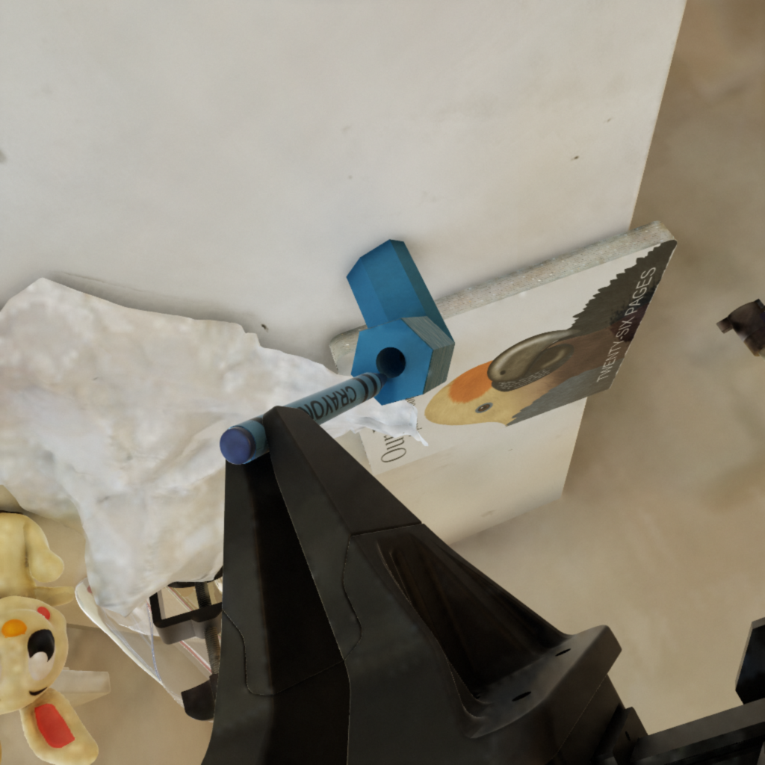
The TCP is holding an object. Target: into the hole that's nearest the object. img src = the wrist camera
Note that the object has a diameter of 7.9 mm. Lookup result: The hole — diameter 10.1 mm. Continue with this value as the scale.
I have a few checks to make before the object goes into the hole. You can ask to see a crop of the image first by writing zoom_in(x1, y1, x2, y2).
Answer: zoom_in(330, 310, 450, 430)
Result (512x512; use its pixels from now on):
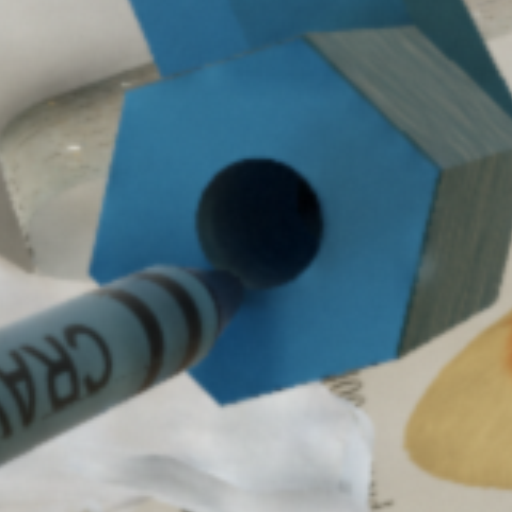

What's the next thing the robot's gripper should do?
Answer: Swing the object's rear end 3 degrees to the near side, pivoting on its leading end. Move the object 4.1 mm toward the top of the picture and 4.1 mm to the near side. Then slide it straight in.

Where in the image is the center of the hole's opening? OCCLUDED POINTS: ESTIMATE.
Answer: (259,223)

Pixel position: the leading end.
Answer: (225,292)

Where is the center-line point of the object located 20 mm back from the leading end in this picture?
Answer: (126,337)

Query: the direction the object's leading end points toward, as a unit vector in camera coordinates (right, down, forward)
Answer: [0.34, -0.16, 0.93]

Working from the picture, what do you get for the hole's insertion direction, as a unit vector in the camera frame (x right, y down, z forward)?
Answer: [0.30, -0.12, 0.95]

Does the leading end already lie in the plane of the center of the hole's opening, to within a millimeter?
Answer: Yes

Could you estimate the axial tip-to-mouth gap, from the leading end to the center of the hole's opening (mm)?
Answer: 0.8

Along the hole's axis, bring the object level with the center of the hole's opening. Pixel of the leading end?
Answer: (228,291)
